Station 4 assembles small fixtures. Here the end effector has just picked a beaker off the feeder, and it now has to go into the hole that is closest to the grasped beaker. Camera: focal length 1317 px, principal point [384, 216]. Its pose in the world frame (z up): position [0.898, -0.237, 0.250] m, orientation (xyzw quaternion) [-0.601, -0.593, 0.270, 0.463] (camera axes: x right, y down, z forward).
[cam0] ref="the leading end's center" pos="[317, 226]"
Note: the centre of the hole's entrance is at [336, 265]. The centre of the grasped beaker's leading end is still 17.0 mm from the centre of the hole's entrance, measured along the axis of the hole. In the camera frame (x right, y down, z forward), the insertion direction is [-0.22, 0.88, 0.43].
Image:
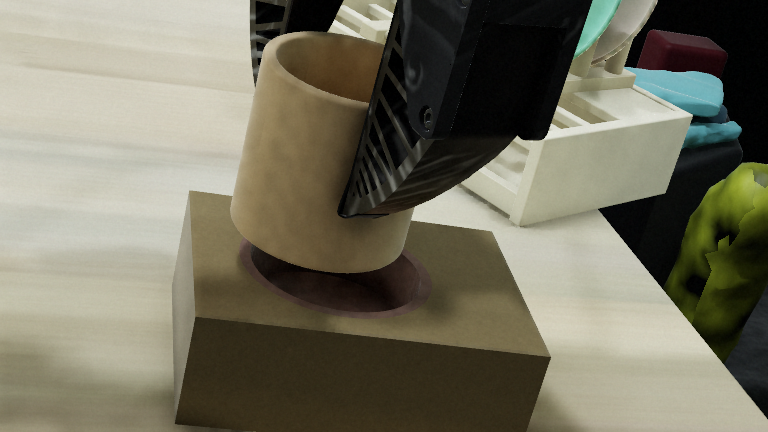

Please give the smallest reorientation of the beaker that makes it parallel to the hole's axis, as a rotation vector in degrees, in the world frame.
[0, -2, 0]
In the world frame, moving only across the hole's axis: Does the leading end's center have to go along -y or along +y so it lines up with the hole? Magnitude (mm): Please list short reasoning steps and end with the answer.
Move right ≈ 9.2 mm, along [0.22, 0.98, 0.00]
Move to the far side ≈ 9.0 mm, along [-0.98, 0.22, 0.00]
y: 9.2 × 0.98 + 9.0 × 0.22 = 11.0 mm
Answer: +y, 11.0 mm
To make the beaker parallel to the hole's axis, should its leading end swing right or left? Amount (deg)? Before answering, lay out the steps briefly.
Leading end at [317, 226]
50 mm back along its center line: [351, 88]
If it were straight, that would be at [349, 86]
The difference has a component of 2.0 px right
At about 3.22 px/mm, that's 2.0 / 3.22 = 0.6 mm
Its top leans asin(0.6 / 50) = 1° that way, so its leading end points left
Answer: Right, 1 degree
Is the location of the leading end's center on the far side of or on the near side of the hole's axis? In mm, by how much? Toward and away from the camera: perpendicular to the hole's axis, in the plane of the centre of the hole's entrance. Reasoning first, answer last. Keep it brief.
Leading end at [317, 226], hole at [336, 265]
Gap along the axis ≈ 17.0 mm
Pushed straight in, it lands at [306, 271]
Its miss has a component of 12.6 px to the near side
Scale that way ≈ 1.4 px/mm
Offset = 12.6 / 1.4 = 9.0 mm
Answer: Near side, 9.0 mm
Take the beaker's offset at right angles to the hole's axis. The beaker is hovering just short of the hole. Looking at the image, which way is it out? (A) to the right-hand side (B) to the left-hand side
B
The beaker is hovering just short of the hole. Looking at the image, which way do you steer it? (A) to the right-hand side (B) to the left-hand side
A
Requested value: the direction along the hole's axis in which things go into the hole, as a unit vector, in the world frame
[0.00, 0.00, -1.00]
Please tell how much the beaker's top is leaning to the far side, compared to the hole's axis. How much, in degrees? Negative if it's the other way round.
-1
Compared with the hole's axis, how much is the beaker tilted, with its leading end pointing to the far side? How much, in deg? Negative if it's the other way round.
+1
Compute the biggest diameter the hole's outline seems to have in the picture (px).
174 px
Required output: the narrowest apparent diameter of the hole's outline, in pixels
81 px
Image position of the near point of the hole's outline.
[327, 307]
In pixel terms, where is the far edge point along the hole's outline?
[344, 227]
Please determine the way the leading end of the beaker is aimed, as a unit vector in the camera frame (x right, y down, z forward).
[-0.23, 0.86, 0.45]
